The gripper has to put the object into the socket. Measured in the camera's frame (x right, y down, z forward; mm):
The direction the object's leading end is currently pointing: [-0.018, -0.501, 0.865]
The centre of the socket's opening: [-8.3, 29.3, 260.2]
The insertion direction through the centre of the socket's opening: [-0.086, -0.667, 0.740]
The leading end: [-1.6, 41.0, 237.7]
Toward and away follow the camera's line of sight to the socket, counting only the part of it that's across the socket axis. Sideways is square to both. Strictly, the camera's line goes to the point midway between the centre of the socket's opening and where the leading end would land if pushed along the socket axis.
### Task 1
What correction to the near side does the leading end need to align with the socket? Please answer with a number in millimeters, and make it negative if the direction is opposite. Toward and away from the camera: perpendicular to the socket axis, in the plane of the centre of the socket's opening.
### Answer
-6.2
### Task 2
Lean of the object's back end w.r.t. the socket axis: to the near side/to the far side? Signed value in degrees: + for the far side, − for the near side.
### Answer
-12
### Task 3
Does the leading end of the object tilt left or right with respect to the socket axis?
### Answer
right
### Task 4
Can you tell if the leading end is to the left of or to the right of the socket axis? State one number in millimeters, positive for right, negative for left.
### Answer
4.8
